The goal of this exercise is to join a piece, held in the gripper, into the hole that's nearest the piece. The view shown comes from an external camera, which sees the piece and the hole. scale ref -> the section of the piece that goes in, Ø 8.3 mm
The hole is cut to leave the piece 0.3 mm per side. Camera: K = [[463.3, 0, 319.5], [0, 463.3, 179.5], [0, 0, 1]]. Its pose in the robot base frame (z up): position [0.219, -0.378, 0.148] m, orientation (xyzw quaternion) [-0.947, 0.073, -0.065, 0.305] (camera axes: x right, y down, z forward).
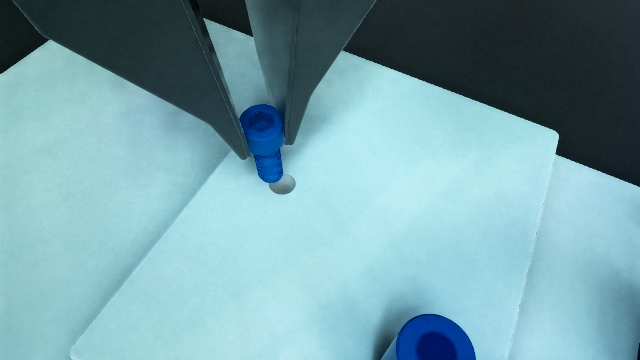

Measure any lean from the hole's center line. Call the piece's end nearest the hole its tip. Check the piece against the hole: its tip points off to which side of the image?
Right
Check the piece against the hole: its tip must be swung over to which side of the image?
Left
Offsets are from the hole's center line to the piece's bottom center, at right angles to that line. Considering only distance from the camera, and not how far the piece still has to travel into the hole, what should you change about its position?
Move it closer to the camera
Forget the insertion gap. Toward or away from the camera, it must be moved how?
Toward the camera
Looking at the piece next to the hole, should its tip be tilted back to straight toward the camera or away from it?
Its tip should be tilted back toward the camera.
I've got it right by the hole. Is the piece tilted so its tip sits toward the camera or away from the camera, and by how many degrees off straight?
Tip away from the camera, 6°
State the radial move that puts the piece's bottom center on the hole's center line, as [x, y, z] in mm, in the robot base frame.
[3.6, -2.1, 0.0]
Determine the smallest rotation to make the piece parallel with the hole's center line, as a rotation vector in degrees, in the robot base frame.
[-5, 6, 0]
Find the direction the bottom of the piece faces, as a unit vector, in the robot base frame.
[0.11, 0.09, -0.99]
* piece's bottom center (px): (270, 172)
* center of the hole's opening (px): (282, 183)
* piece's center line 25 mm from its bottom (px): (261, 128)
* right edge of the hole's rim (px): (295, 183)
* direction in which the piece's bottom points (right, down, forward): [0.01, 0.50, 0.87]
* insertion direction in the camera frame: [-0.08, 0.59, 0.81]
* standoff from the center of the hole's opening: 3.5 mm
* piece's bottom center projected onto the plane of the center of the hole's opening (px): (270, 179)
